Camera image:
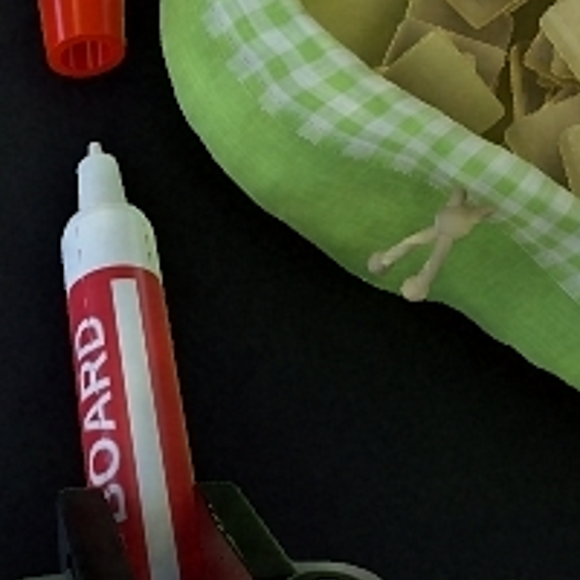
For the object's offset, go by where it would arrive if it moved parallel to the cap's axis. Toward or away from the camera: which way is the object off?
Away from the camera
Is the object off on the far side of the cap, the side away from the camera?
Yes
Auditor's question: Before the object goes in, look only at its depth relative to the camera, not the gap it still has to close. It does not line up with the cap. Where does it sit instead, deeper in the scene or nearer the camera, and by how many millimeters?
Deeper in the scene, 3.6 mm
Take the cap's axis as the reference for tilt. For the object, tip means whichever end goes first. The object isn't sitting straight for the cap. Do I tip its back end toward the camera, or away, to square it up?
Away
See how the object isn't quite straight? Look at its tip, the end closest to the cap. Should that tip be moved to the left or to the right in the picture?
Right
